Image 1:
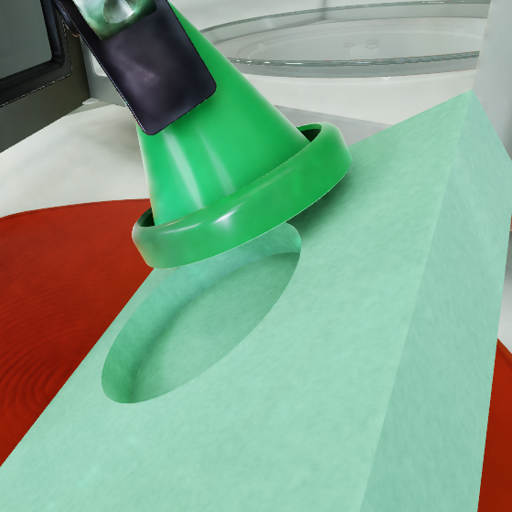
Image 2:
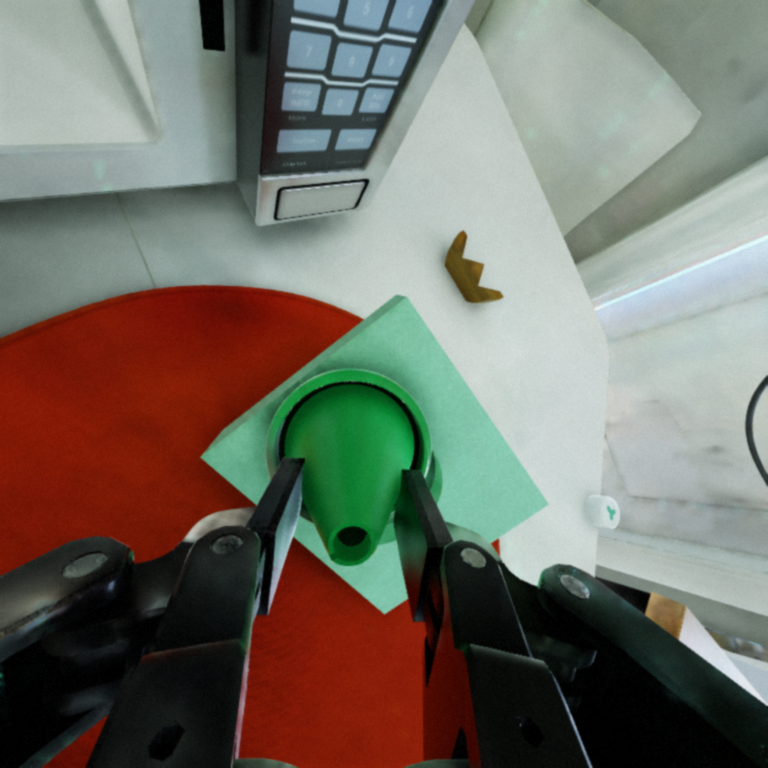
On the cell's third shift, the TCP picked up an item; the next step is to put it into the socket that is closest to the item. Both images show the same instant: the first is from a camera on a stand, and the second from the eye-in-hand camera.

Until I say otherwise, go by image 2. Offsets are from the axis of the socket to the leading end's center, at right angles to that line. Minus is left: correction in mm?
8.7 mm

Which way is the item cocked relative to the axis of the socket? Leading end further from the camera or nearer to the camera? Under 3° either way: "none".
Further

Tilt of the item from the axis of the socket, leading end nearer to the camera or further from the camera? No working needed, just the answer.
Further

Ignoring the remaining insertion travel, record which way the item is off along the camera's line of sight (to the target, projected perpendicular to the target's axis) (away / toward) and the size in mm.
Toward, 31.8 mm
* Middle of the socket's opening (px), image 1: x=194, y=302
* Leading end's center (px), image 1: x=242, y=207
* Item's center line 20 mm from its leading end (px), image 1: x=213, y=151
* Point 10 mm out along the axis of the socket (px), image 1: x=173, y=278
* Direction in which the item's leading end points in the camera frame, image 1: [0.48, 0.84, 0.26]
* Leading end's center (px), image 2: x=350, y=445
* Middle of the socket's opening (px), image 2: x=373, y=489
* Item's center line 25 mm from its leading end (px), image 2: x=351, y=467
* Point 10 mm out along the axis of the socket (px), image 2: x=375, y=502
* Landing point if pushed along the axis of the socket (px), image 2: x=350, y=436
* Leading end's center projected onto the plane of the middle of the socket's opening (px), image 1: x=259, y=229

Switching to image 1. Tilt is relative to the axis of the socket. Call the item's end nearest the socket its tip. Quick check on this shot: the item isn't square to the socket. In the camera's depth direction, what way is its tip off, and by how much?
Toward the camera, 1.8°

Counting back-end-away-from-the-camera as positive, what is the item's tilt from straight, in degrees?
1.8 degrees
